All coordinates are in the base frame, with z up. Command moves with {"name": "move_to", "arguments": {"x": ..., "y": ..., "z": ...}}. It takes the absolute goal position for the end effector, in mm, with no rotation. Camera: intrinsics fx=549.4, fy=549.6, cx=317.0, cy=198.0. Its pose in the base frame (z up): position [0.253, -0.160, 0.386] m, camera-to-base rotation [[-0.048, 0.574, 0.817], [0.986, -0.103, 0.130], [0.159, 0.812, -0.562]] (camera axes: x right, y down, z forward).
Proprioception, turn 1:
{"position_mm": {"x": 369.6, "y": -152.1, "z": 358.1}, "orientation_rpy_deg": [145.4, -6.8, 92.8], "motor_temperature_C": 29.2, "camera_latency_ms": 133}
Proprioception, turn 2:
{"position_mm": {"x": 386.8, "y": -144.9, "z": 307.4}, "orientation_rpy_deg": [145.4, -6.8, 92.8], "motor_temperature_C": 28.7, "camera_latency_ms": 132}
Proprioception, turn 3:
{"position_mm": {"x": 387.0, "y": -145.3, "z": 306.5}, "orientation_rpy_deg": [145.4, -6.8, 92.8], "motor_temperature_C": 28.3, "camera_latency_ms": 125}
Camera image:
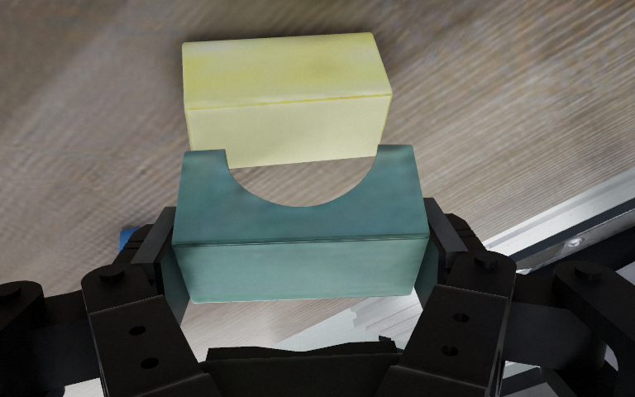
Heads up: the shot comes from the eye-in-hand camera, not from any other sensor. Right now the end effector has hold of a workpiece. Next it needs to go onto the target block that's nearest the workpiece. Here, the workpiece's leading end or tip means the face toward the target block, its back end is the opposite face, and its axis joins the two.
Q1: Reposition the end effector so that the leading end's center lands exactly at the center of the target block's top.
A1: {"name": "move_to", "arguments": {"x": 386.9, "y": -145.6, "z": 289.0}}
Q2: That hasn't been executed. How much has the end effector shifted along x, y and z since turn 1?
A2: {"x": 17.4, "y": 6.8, "z": -51.6}
